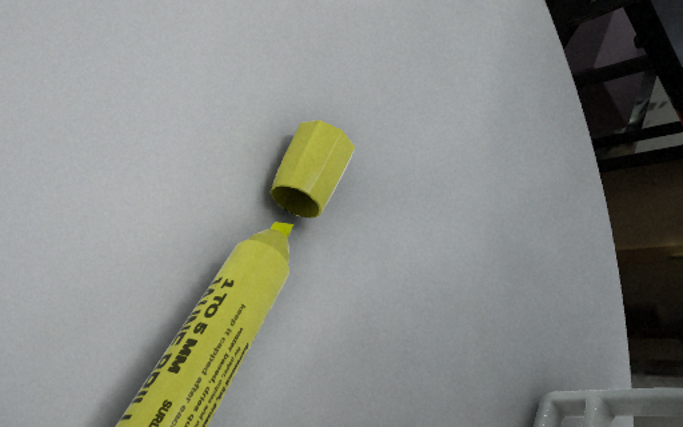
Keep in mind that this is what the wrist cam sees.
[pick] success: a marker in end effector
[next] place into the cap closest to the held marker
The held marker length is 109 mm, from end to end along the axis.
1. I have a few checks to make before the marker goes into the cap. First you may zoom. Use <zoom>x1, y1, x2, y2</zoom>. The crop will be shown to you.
<zoom>200, 170, 370, 340</zoom>
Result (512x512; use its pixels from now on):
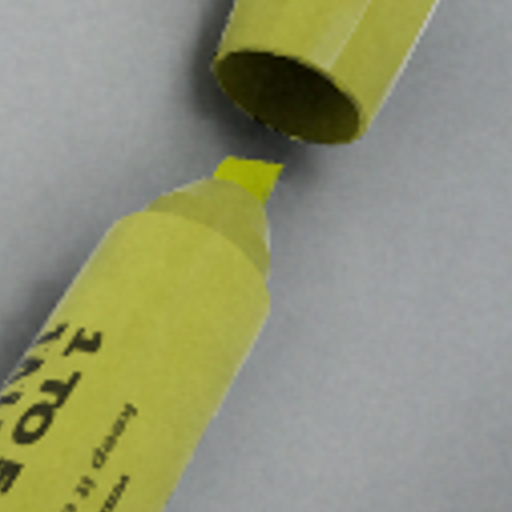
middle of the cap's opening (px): (288, 97)
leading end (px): (264, 159)
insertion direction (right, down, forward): [0.37, -0.80, 0.47]
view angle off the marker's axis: 50 degrees
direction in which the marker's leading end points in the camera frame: [0.34, -0.65, 0.67]
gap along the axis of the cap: 7 mm
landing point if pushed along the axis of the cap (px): (295, 98)
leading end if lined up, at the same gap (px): (257, 158)
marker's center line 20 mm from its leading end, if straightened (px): (172, 342)
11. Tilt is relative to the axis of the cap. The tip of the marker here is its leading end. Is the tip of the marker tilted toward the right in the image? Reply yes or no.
yes
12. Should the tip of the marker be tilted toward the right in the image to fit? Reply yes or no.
no
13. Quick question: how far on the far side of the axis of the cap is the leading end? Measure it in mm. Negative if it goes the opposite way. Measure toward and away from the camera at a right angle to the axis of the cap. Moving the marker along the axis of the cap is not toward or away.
0
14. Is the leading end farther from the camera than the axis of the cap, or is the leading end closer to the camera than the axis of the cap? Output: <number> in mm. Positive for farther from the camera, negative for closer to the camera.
0
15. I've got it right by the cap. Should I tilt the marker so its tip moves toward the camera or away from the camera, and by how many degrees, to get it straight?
Tip toward the camera, 14°
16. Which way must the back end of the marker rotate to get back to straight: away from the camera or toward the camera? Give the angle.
Away from the camera, 14°
